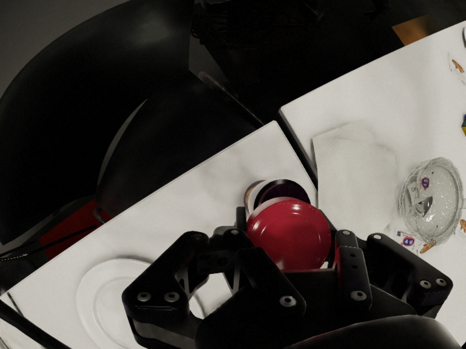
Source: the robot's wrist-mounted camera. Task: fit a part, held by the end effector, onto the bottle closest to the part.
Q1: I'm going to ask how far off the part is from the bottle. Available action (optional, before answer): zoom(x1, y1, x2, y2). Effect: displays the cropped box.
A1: zoom(200, 130, 360, 290)
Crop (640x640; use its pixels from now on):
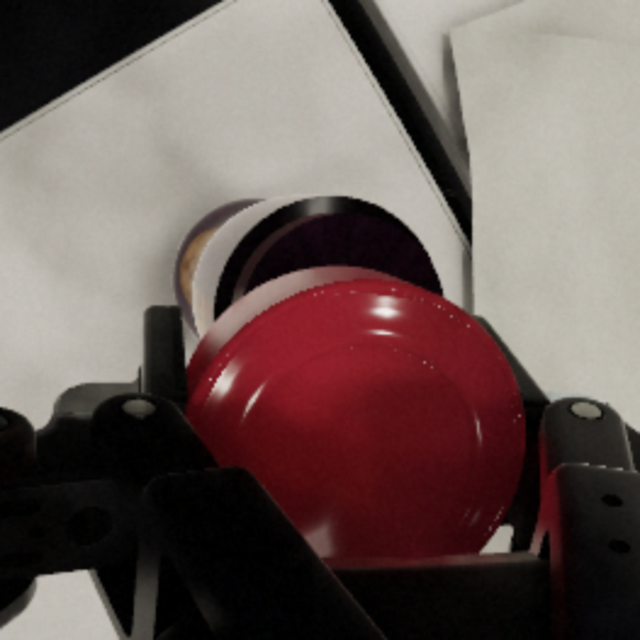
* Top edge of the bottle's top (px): (346, 211)
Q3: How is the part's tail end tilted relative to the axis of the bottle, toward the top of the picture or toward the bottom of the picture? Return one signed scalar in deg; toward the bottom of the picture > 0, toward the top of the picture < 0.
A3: 2
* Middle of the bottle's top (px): (345, 320)
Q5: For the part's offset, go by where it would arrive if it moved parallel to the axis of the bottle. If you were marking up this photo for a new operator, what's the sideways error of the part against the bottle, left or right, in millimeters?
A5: Left, 11.8 mm
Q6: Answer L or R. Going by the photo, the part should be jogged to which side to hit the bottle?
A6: R
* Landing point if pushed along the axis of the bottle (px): (285, 380)
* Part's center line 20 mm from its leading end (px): (357, 456)
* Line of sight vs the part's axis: 18 degrees
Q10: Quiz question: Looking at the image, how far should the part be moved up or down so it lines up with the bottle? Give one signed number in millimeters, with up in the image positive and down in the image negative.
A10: +11.6 mm
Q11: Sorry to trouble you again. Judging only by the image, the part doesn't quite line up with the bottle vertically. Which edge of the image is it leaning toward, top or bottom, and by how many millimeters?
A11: Bottom, 11.6 mm
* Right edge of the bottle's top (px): (446, 317)
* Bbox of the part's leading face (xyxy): [175, 266, 479, 562]
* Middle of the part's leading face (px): (331, 420)
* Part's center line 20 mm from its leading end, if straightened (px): (367, 451)
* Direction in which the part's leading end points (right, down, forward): [0.02, 0.00, 1.00]
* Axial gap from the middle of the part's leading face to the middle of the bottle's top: 35.3 mm
